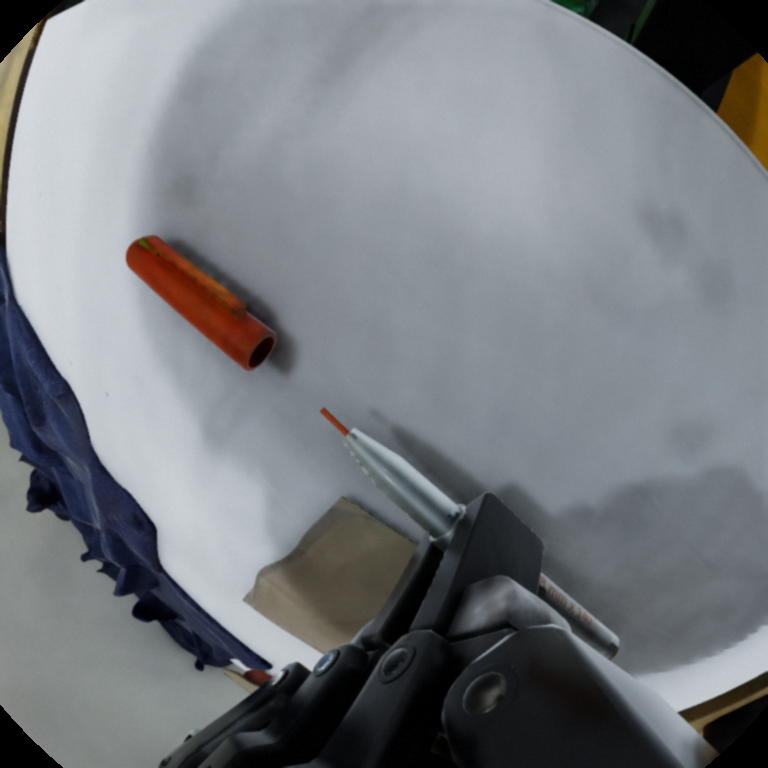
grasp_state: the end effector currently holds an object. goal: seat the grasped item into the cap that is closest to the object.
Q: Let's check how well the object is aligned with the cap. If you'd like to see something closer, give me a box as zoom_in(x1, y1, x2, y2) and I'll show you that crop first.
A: zoom_in(150, 260, 430, 540)
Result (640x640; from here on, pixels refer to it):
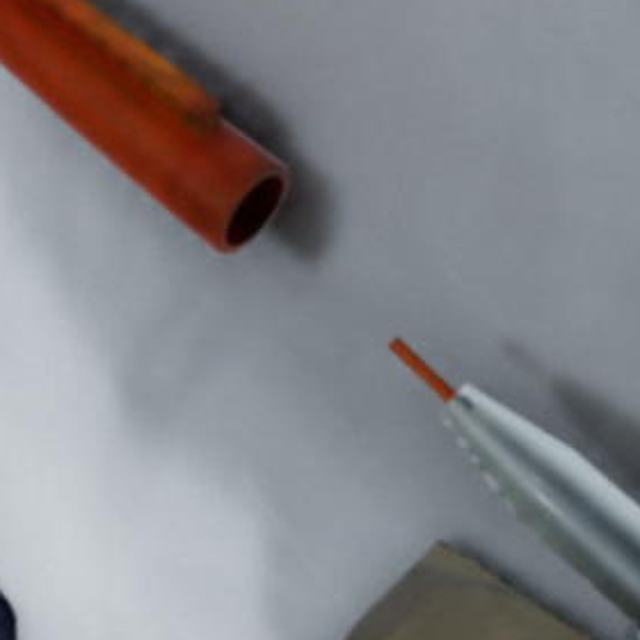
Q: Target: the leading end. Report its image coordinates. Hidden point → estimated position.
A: [392, 341]
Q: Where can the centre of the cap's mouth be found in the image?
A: [254, 211]
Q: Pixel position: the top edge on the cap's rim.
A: [280, 177]
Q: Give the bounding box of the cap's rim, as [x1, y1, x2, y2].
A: [225, 175, 282, 246]
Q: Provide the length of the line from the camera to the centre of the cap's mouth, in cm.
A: 9.0 cm
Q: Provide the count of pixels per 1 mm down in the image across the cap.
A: 8.9
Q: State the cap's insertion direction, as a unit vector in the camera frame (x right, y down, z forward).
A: [-0.81, -0.58, 0.05]
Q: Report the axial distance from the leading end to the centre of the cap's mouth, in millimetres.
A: 22.7 mm
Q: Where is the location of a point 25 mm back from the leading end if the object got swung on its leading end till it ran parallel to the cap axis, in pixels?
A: [602, 492]
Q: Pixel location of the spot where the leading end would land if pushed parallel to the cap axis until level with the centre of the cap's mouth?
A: [222, 210]
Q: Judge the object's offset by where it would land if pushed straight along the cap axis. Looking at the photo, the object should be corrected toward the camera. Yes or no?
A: No
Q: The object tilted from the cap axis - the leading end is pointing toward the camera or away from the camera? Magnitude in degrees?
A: 0°
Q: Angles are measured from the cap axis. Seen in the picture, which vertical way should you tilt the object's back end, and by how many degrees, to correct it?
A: Up, 7°
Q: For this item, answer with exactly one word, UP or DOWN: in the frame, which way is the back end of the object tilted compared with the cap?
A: DOWN
